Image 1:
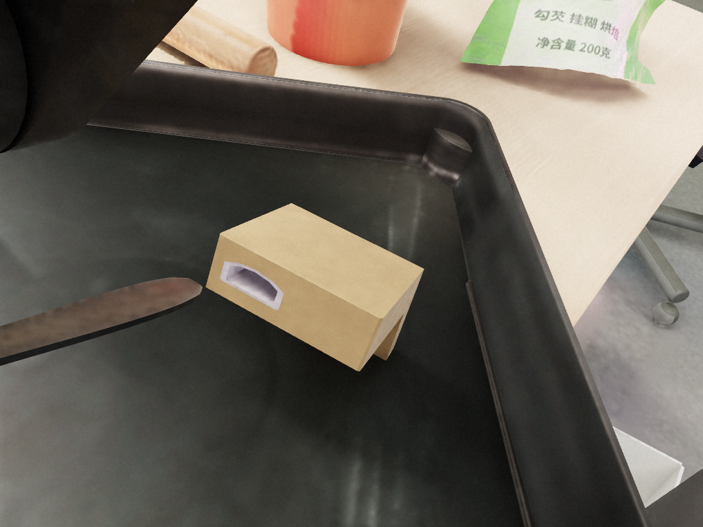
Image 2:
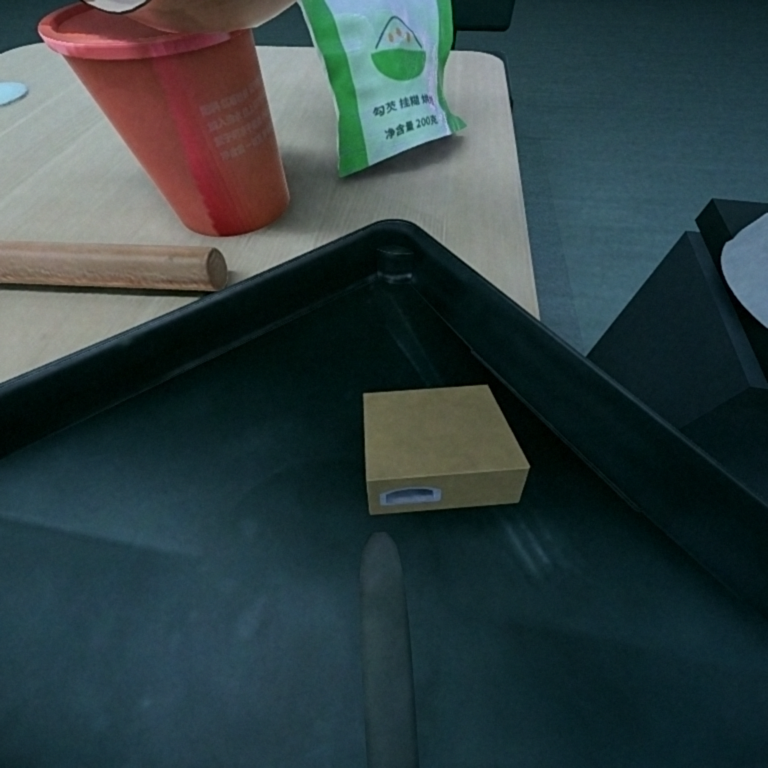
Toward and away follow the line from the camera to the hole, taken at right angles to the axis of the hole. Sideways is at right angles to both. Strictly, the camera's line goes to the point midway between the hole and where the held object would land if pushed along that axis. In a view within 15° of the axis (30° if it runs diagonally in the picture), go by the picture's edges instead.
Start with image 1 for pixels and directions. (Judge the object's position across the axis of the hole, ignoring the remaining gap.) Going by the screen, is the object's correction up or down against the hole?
The correction is down on the screen.
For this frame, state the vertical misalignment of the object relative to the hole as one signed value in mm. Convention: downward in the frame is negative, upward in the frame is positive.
+6.8 mm
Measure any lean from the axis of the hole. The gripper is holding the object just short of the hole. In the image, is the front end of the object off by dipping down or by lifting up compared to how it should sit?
down
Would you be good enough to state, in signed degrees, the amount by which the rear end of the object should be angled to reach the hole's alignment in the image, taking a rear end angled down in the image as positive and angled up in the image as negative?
+6.2°
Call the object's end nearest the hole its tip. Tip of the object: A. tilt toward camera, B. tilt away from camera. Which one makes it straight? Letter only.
A
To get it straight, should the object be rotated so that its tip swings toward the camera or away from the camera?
Toward the camera
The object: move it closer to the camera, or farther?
Closer
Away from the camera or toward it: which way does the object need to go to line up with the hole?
toward
